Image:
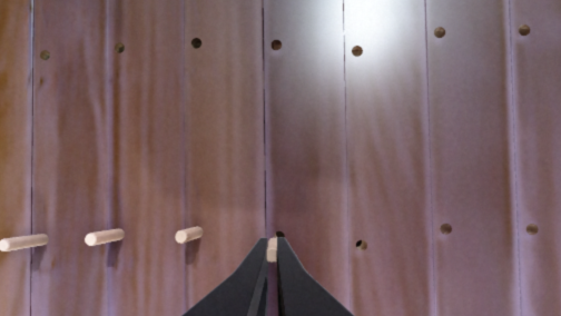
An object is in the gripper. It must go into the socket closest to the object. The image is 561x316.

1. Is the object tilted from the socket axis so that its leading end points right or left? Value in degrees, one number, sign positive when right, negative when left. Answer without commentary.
-4
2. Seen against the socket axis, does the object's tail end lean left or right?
Right
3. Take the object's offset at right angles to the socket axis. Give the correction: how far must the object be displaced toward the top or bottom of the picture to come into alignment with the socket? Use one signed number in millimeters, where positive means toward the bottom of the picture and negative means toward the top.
-2.8 mm
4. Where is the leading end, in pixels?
[273, 243]
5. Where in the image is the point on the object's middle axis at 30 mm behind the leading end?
[272, 255]
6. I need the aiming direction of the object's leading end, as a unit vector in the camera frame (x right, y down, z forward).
[-0.03, 0.02, 1.00]
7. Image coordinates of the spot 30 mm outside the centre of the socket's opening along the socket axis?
[273, 246]
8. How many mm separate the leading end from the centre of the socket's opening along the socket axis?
Unclear from nearly end-on: probably 0 to 5 mm. A side view would help.
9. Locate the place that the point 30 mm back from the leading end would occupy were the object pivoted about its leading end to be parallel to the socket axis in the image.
[265, 255]
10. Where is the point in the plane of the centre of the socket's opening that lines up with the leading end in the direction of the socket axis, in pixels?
[274, 242]
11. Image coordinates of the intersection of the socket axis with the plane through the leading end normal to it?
[278, 237]
